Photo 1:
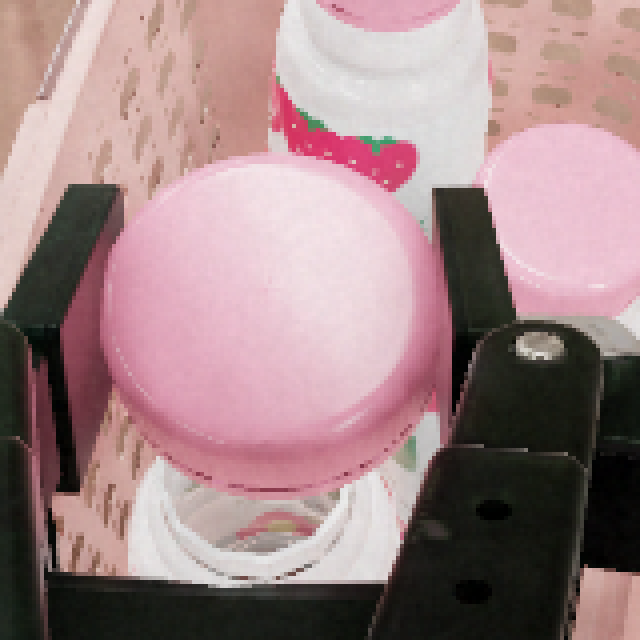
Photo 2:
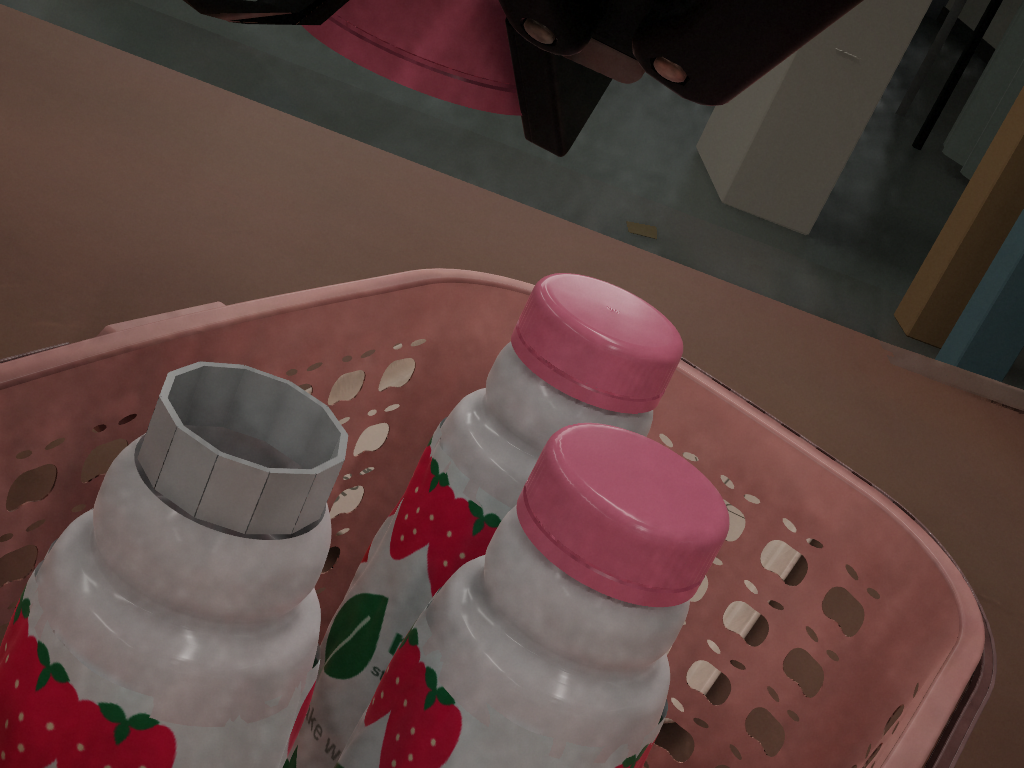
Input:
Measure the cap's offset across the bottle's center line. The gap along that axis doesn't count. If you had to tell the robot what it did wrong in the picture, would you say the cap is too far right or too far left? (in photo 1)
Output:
I'd say it's too far right.
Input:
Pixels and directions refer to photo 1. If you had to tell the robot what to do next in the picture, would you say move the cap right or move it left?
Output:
I'd say move it left.
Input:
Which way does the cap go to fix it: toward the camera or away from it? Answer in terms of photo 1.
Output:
Away from the camera, 7 mm.
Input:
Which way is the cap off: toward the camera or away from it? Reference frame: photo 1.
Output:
Toward the camera, 7 mm.
